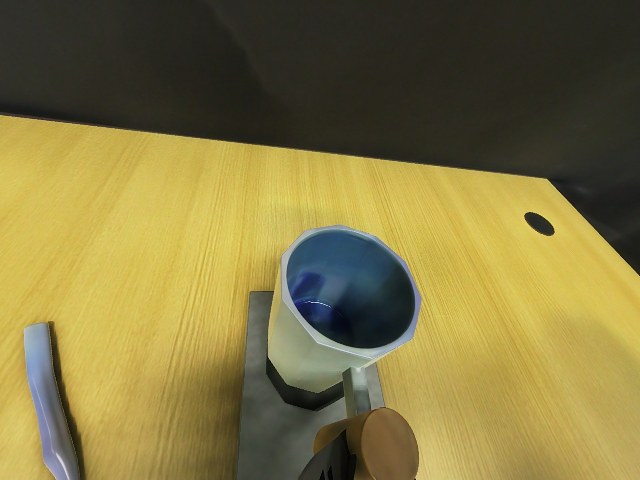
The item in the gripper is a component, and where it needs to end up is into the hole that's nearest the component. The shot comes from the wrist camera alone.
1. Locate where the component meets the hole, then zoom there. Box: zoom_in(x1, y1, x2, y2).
zoom_in(200, 220, 420, 440)
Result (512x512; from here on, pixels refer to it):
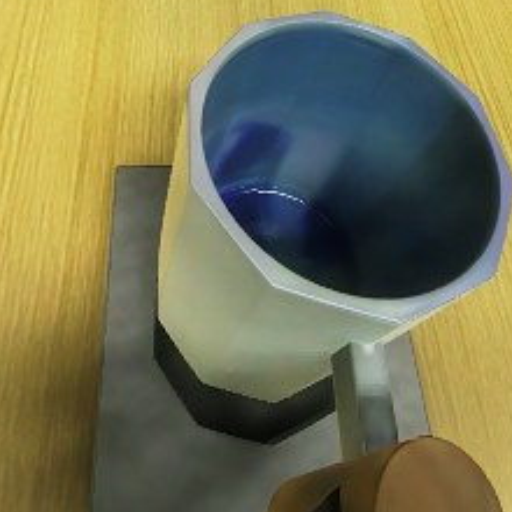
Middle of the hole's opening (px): x=262, y=309
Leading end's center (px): x=262, y=276
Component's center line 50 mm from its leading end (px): x=297, y=223
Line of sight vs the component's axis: 22 degrees
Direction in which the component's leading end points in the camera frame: [-0.24, 0.65, 0.72]
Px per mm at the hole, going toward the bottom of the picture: 2.8
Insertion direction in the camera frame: [-0.19, 0.56, 0.81]
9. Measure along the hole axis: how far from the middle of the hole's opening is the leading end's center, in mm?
Can't tell exactly from nearly end-on: roughly 8 to 32 mm. A side view would settle it.
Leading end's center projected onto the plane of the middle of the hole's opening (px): x=257, y=282
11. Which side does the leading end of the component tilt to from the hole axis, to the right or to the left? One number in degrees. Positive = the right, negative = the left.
-3
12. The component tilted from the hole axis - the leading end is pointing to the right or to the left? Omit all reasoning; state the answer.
Left
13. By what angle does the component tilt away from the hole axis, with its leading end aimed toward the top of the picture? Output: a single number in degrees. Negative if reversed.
-7
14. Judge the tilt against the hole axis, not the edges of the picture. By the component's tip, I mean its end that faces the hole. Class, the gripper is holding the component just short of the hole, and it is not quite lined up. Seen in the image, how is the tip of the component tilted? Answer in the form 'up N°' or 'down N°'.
down 7°
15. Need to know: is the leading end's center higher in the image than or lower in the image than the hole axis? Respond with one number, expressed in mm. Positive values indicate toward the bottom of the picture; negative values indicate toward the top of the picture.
-9
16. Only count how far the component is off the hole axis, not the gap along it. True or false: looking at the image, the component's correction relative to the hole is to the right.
True
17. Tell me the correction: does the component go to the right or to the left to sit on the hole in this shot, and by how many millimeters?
To the right, 3 millimeters
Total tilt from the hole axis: 7 degrees
